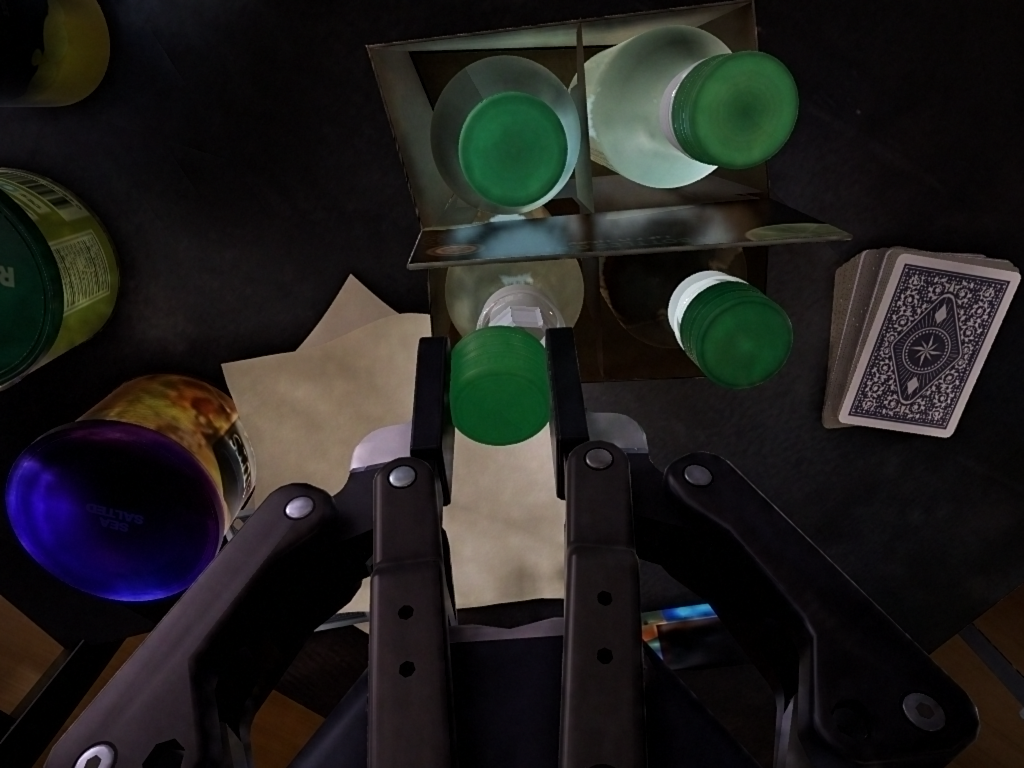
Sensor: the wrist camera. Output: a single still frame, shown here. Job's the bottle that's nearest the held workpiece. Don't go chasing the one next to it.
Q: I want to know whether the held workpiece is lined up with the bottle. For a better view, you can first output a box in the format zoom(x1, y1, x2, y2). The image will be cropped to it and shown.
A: zoom(430, 250, 640, 460)
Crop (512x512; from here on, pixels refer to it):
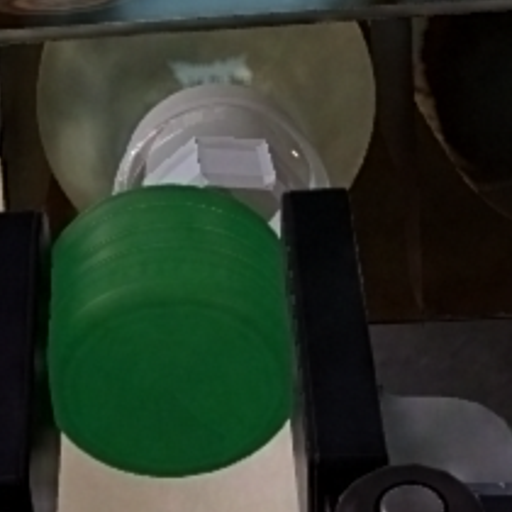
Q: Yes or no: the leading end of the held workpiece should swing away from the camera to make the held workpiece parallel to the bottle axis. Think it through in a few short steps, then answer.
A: If it were straight, the held workpiece would be seen about 20° from end-on
It's seen about 37° from end-on
Its rear end leans 37 - 20 = 17° away from the camera, so its leading end points towards the camera
Final answer: yes
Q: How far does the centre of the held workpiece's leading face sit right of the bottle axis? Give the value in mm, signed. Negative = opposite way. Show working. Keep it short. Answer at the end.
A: Leading end at [167, 276], bottle at [230, 260]
Gap along the axis ≈ 3.6 mm
Pushed straight on, it lands at [167, 264]
Its miss has a component of 63.4 px left
Scale that way ≈ 9.51 px/mm
Offset = 63.4 / 9.51 = 6.7 mm
Final answer: -6.7
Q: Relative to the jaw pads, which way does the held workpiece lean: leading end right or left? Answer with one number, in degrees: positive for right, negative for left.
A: -1
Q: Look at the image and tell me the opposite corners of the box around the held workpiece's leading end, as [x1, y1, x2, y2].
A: [46, 175, 288, 368]
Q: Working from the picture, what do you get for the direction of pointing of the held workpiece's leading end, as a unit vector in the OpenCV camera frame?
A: [-0.04, -0.63, 0.78]
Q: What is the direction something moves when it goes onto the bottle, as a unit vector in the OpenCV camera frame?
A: [-0.03, -0.37, 0.93]
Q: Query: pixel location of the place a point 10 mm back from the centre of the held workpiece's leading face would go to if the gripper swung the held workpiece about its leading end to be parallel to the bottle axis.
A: [169, 311]
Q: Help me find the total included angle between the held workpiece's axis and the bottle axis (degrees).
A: 17
